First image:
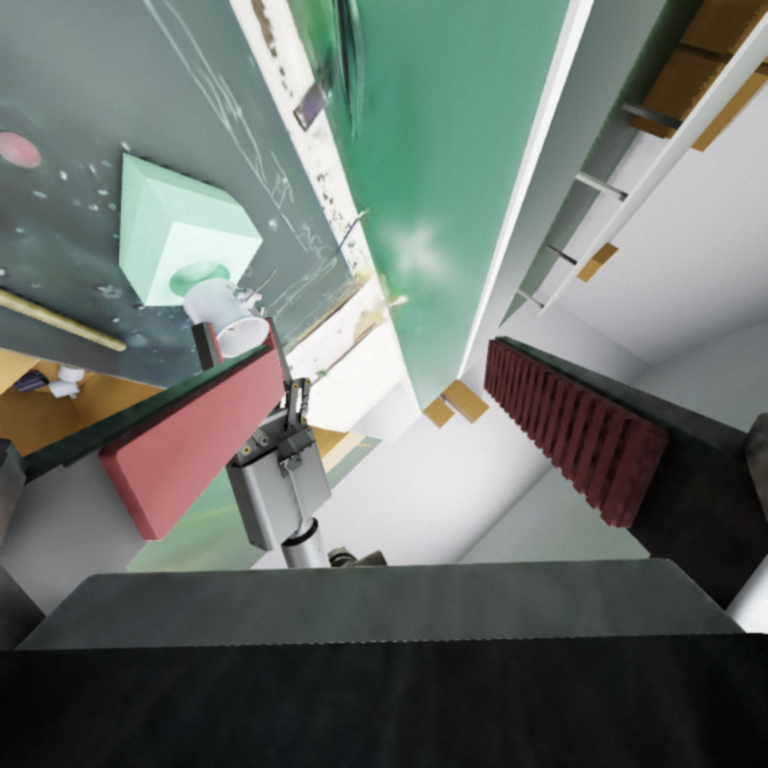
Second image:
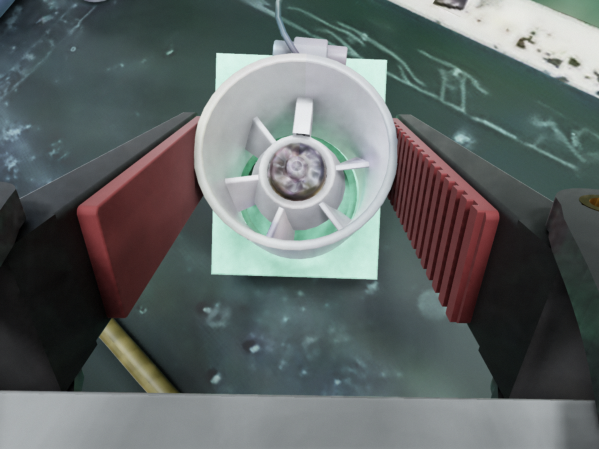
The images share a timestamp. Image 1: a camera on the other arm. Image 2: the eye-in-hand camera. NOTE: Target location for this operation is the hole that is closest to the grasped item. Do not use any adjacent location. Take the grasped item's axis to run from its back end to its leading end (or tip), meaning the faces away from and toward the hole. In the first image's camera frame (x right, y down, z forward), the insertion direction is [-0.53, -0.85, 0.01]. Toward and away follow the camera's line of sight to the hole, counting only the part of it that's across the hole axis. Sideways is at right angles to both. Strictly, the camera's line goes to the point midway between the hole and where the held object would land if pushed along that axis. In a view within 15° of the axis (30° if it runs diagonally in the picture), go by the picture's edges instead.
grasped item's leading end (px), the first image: [213, 300]
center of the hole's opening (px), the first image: [201, 281]
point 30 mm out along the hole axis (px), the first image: [216, 305]
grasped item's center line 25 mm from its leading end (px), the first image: [226, 317]
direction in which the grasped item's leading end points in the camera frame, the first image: [-0.65, -0.75, 0.14]
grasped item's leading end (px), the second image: [298, 192]
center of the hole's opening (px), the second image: [297, 193]
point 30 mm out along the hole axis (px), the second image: [298, 191]
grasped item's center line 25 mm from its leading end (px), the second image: [297, 176]
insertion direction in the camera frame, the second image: [-0.01, -0.05, 1.00]
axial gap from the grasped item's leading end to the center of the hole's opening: 23.3 mm
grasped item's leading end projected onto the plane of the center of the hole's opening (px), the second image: [298, 194]
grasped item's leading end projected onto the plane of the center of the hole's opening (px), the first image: [201, 281]
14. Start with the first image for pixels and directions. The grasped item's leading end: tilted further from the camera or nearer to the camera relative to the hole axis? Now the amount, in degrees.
10° further
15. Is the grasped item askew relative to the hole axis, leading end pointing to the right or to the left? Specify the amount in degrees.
5° left
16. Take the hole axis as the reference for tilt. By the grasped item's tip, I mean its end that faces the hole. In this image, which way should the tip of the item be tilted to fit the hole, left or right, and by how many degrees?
Right, 5 degrees
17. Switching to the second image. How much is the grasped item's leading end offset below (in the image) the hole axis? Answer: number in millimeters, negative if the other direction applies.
0.2
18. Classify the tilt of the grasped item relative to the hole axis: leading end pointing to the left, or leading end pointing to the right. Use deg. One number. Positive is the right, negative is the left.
1
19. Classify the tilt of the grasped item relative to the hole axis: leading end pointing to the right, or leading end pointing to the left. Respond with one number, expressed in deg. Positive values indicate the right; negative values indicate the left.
1
